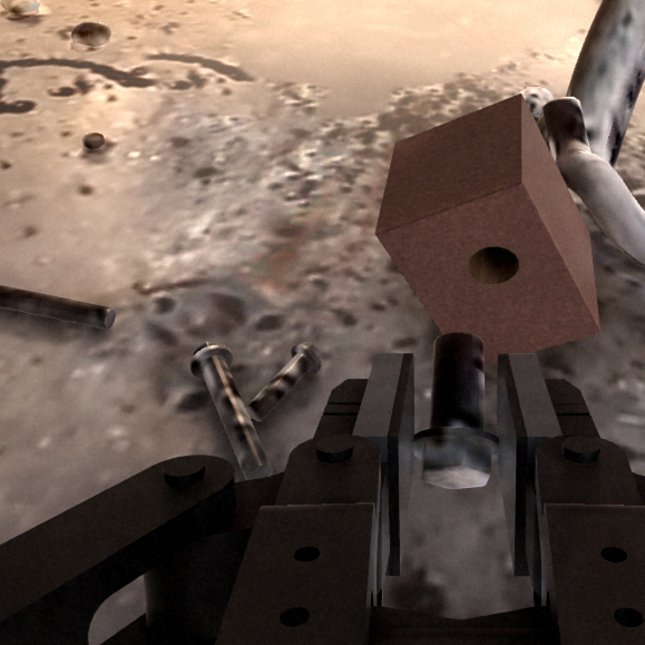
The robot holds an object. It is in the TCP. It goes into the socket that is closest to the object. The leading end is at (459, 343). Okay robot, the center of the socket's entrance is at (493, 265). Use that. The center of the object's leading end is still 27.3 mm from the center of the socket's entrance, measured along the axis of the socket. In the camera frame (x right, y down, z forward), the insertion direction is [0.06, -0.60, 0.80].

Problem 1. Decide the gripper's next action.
Swing the object's tail end 17° to the near side, pivoting on its leading end. Shift the object 6.4 mm right and 2.0 mm to the far side. Then slide it straight in.

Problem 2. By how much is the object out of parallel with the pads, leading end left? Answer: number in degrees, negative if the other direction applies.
-3
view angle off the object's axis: 62°
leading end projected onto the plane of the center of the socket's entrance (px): (466, 257)
